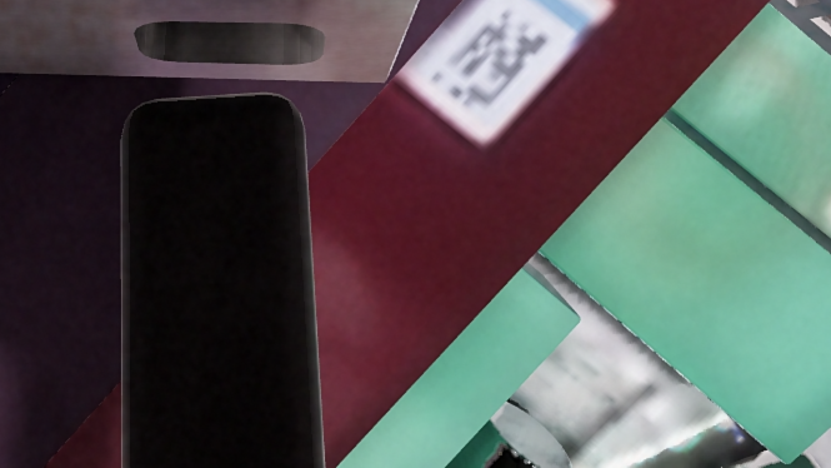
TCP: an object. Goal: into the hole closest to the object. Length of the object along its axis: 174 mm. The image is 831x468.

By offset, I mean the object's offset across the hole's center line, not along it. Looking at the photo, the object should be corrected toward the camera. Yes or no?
Yes
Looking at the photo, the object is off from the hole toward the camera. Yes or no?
No
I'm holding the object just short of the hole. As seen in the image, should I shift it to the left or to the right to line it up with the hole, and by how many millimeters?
To the right, 2 mm
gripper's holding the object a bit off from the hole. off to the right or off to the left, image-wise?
to the left
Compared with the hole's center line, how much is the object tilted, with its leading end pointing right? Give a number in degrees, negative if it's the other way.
-4
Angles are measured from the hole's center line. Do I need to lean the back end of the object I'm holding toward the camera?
No.
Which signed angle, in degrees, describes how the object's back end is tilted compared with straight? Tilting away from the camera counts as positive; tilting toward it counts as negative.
-9°
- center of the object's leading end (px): (211,108)
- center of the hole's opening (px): (228,44)
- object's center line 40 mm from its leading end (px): (222,429)
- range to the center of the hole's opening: 12.0 cm
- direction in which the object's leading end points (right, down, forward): [-0.04, -0.93, 0.38]
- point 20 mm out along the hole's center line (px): (221,197)
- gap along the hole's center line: 8 mm
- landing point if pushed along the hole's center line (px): (214,52)
